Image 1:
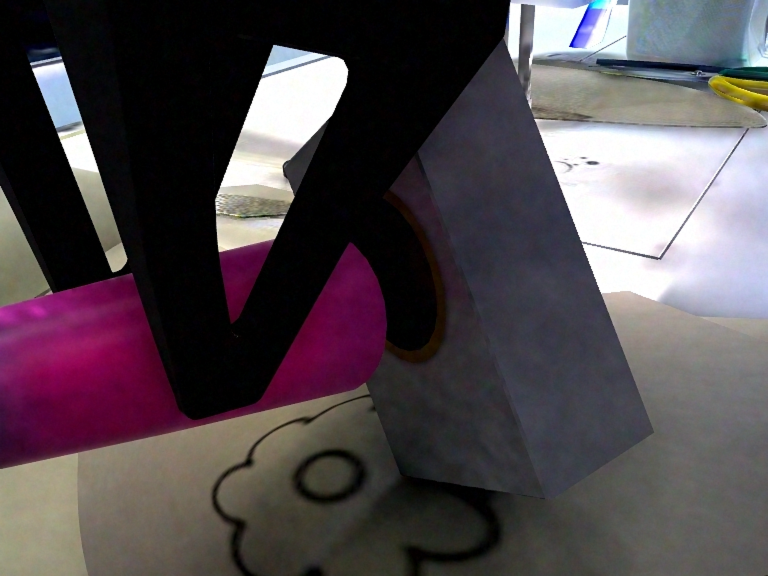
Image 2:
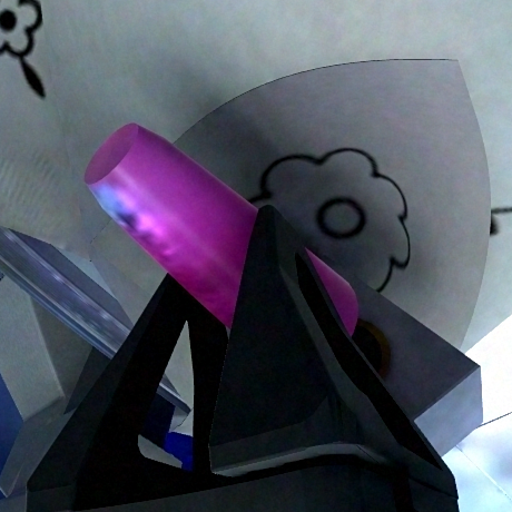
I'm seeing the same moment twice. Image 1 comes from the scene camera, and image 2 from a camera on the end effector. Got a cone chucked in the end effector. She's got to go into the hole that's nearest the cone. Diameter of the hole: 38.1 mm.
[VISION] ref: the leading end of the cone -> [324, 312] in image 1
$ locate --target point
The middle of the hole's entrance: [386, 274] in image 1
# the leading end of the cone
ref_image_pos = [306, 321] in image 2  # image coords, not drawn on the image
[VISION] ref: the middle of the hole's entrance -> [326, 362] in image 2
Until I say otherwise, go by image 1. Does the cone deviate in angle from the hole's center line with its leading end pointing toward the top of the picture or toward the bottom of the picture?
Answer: Down
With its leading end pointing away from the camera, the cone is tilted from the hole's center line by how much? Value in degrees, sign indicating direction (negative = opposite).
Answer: 20
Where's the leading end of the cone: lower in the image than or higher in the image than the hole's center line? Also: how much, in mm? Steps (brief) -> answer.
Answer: Leading end at [324, 312], hole at [386, 274]
Gap along the axis ≈ 18.0 mm
Pushed straight in, it lands at [390, 286]
Its miss has a component of 13.3 px toward the bottom of the picture
Scale that way ≈ 4.27 px/mm
Offset = 13.3 / 4.27 = 3.1 mm
Answer: 3.1 mm lower
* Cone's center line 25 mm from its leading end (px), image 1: [231, 334]
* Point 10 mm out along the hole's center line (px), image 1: [349, 287]
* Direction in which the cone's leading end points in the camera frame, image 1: [0.66, -0.14, 0.74]
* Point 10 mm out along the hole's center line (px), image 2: [318, 343]
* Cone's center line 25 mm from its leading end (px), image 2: [263, 284]
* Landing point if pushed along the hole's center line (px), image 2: [321, 357]
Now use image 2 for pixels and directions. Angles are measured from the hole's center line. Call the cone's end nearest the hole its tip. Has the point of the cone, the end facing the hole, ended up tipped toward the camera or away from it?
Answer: Away from it
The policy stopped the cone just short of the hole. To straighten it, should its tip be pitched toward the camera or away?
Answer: Its tip should be pitched toward the camera.
